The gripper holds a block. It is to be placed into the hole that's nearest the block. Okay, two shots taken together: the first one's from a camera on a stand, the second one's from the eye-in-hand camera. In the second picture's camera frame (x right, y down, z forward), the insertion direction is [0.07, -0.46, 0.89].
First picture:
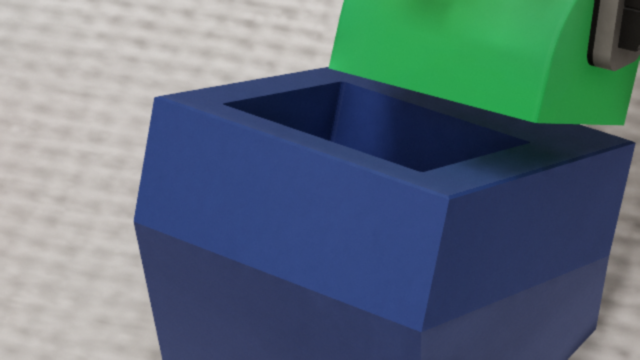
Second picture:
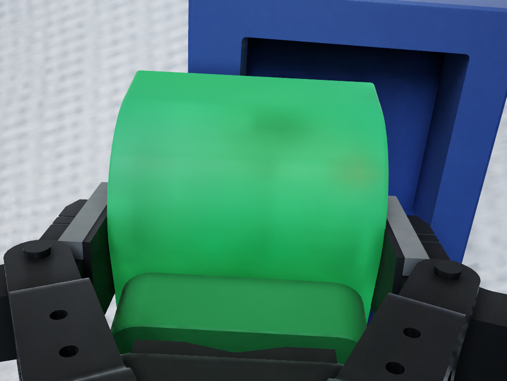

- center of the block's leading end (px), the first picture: [479, 97]
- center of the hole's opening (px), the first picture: [379, 123]
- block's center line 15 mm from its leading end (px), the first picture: [491, 43]
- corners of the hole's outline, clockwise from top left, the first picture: [220, 103], [342, 81], [531, 142], [421, 172]
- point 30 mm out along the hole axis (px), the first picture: [400, 18]
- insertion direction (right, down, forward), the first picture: [-0.18, 0.95, 0.27]
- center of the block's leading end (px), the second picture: [250, 176]
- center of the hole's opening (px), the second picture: [340, 150]
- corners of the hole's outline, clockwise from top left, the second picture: [241, 36], [470, 54], [425, 247], [232, 230]
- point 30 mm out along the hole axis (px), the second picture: [347, 196]
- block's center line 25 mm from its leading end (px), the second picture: [246, 231]
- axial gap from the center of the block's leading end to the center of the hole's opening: 14.7 mm
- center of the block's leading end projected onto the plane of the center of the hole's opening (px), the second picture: [254, 155]
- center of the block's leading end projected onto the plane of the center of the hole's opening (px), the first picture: [468, 148]
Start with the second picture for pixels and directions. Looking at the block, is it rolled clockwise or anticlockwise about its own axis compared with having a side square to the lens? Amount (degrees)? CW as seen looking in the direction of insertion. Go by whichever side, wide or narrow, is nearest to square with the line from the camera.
1.1 degrees anticlockwise
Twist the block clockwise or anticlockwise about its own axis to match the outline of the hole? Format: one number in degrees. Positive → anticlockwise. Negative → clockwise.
-0.6
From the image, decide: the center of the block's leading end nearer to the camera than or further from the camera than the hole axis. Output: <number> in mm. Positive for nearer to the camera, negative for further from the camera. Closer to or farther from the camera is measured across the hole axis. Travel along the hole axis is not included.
-2.2
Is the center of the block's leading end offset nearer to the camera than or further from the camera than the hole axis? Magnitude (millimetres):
2.2 mm further
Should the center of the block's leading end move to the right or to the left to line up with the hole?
right
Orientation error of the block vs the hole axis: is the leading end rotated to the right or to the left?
left
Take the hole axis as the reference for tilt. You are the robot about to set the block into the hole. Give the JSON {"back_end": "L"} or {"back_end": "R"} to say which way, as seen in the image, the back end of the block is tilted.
{"back_end": "R"}
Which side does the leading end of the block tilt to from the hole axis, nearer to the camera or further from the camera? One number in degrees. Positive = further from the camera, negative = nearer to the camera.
-7.7
